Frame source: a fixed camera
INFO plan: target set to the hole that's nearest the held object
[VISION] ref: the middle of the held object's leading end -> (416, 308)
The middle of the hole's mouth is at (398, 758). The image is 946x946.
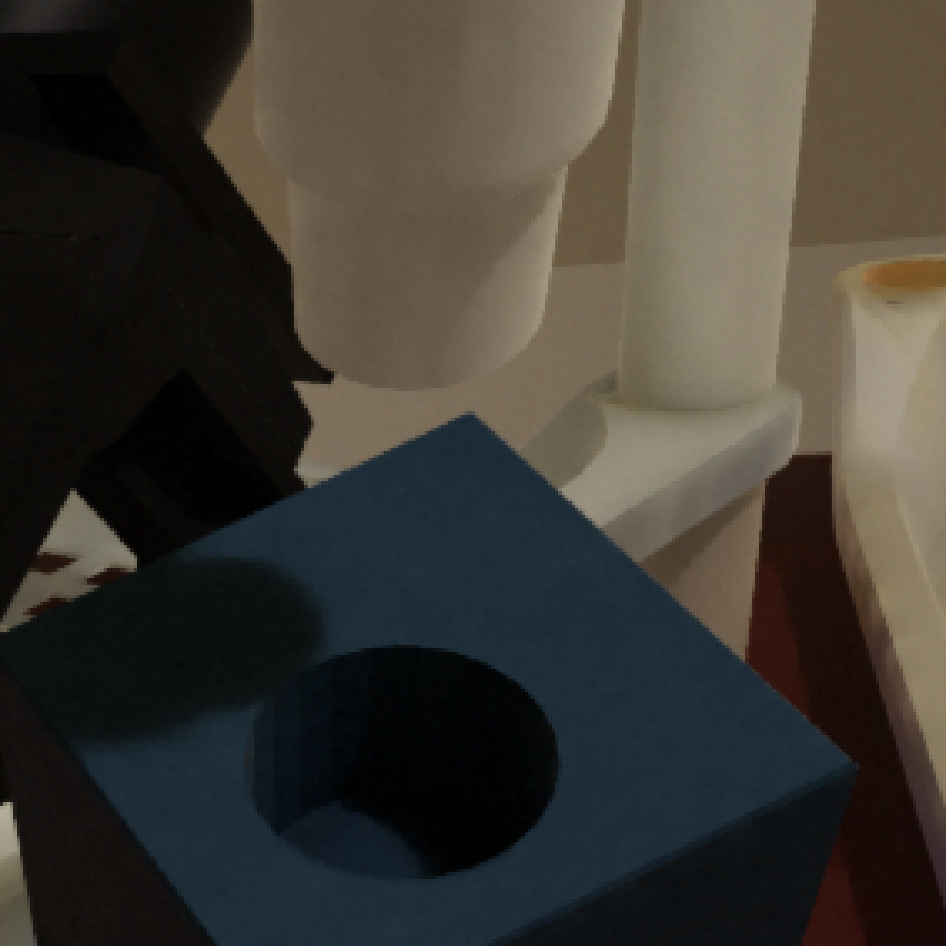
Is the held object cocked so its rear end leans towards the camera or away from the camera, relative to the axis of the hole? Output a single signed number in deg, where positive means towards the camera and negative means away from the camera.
0.7
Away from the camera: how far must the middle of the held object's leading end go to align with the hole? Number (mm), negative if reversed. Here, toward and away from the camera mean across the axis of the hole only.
-13.0
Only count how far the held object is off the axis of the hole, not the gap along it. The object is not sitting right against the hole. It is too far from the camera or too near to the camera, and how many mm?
Too far from the camera, by 13.0 mm.
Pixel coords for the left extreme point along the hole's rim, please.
(243, 753)
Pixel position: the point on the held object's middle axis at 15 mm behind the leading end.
(429, 92)
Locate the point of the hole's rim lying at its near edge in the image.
(392, 880)
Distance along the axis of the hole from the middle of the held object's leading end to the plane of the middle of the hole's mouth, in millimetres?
27.6 mm
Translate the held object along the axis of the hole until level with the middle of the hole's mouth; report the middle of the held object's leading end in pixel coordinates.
(400, 619)
